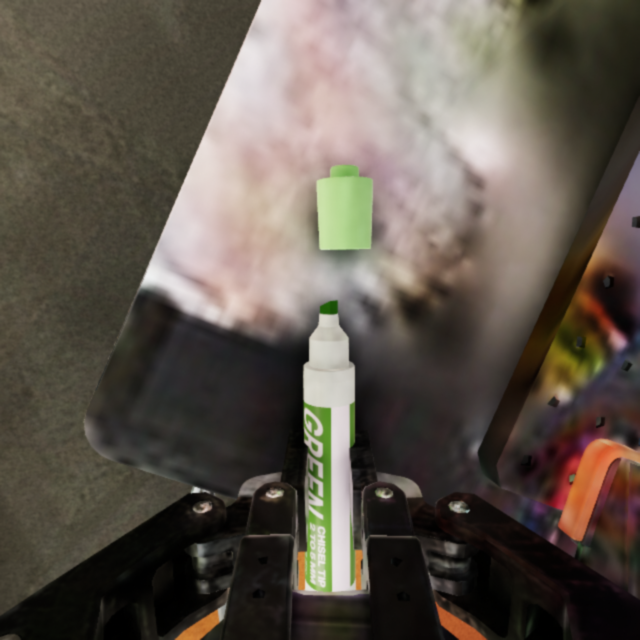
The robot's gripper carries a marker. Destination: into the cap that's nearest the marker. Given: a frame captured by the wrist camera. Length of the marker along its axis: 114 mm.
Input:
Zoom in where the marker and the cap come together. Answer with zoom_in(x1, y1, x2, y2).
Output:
zoom_in(230, 210, 420, 400)
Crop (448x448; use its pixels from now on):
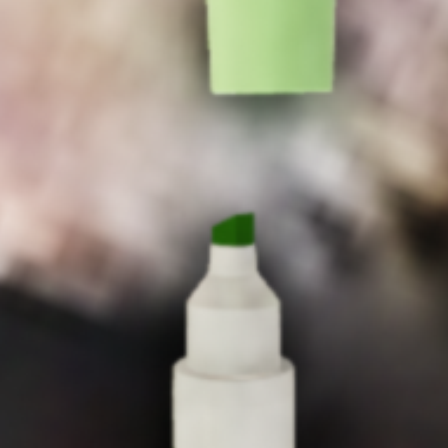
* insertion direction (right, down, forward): [-0.02, -0.99, -0.14]
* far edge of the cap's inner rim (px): (271, 92)
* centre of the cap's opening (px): (271, 92)
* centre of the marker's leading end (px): (235, 212)
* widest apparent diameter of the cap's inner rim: 94 px
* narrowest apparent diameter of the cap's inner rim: 0 px
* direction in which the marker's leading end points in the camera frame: [-0.01, -0.99, -0.15]

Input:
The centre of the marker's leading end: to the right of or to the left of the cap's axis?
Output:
left

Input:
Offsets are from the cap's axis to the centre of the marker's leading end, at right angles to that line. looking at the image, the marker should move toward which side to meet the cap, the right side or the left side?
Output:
the right side
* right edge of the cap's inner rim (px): (319, 91)
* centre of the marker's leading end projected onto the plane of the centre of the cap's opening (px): (233, 93)

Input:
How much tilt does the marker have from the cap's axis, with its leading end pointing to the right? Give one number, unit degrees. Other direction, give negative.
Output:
0.5
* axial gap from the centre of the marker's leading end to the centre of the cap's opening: 16.3 mm
